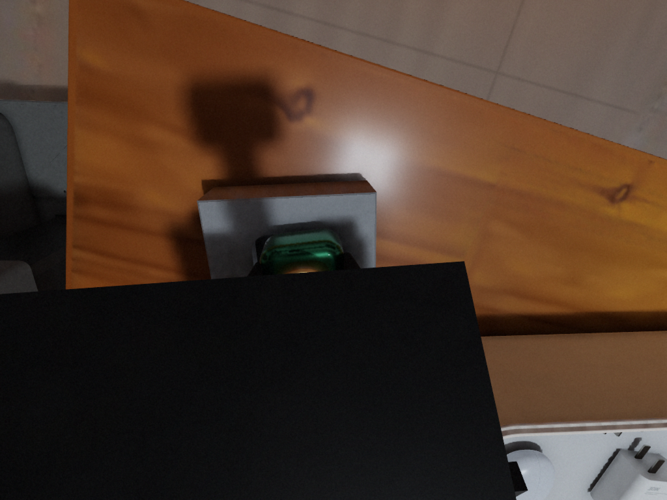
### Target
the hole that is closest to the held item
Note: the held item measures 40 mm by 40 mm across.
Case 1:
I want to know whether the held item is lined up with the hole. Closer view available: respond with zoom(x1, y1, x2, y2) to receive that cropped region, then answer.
zoom(220, 180, 410, 370)
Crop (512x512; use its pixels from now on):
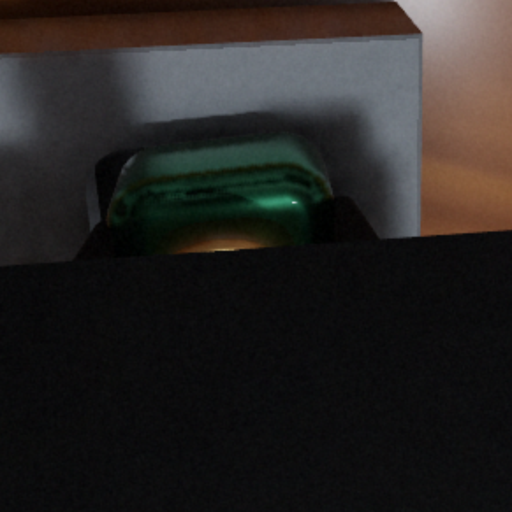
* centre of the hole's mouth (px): (196, 242)
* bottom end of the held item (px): (230, 229)
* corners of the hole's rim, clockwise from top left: (80, 151), (294, 140), (302, 325), (104, 337)
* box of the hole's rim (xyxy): [80, 140, 302, 337]
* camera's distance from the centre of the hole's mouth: 19.2 cm
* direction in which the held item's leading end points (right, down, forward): [-0.07, -0.37, 0.93]
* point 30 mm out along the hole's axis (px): (188, 315)
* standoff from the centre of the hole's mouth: 2.3 mm
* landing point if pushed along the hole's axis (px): (230, 224)
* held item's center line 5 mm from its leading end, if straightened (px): (229, 239)

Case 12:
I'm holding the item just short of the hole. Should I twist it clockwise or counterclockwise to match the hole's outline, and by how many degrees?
Clockwise, 3.6 degrees.

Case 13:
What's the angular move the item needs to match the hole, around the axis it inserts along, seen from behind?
3.6 degrees clockwise

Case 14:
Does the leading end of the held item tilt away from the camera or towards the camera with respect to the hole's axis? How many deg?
0.1° away

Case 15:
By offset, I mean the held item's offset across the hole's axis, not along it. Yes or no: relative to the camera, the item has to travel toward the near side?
No
